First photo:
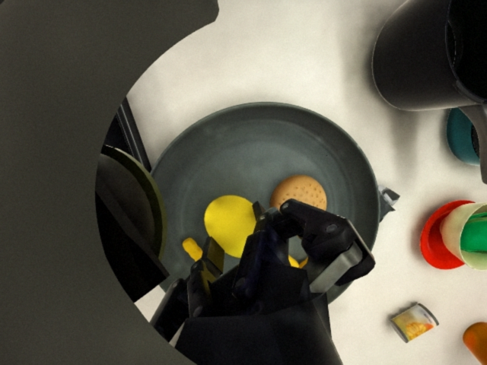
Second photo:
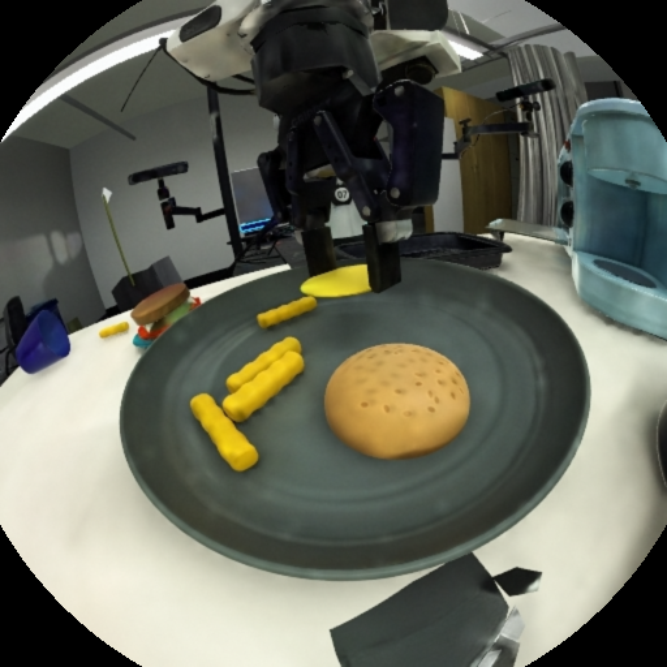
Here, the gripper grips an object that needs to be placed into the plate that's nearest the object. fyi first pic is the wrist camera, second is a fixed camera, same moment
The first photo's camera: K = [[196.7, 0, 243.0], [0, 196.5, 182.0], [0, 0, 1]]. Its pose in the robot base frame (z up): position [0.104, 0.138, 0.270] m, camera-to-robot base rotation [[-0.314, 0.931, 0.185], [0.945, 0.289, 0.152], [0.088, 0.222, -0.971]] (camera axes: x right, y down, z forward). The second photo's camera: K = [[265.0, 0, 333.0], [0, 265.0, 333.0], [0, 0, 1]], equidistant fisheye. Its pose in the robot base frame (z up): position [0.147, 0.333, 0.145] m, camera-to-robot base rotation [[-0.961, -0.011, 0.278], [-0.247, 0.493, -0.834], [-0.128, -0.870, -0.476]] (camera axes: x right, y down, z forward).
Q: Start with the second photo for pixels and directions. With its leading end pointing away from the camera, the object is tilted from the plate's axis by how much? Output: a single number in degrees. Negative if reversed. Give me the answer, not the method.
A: -1
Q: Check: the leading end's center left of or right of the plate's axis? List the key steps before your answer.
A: Leading end at (352, 279), plate at (343, 310)
Gap along the axis ≈ 7.9 mm
Pushed straight in, it lands at (354, 291)
Its miss has a component of 12.3 px right
Scale that way ≈ 1.66 px/mm
Offset = 12.3 / 1.66 = 7.4 mm
Answer: Right
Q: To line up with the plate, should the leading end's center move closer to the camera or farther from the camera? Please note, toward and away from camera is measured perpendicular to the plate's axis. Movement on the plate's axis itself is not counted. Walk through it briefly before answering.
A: The second photo: leading end at (352, 279), plate at (343, 310)
The first photo: leading end at (237, 226), plate at (264, 231)
Let g be the gap along the axis, d the offset away from the second photo's camera, and s the offset to the right in the second photo
s ≈ 7.4 mm
In the second photo it looks 19.2 mm out along the axis: 0.91 g + 0.4 d - 0.01 s = 19.2
In the first photo it looks -23.1 mm across the axis (right is positive): -0.89 d + 0.45 s = -23.1
Solving: g = 8.1 mm, d = 29.7 mm
Answer: Closer
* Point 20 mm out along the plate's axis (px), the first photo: (269, 241)
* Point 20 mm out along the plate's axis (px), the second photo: (339, 276)
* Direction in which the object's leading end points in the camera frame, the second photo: [0.12, 0.88, 0.45]
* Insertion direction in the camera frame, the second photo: [0.13, 0.87, 0.48]
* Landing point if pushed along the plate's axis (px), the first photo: (236, 223)
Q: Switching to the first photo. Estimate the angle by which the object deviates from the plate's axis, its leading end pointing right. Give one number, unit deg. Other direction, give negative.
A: 1
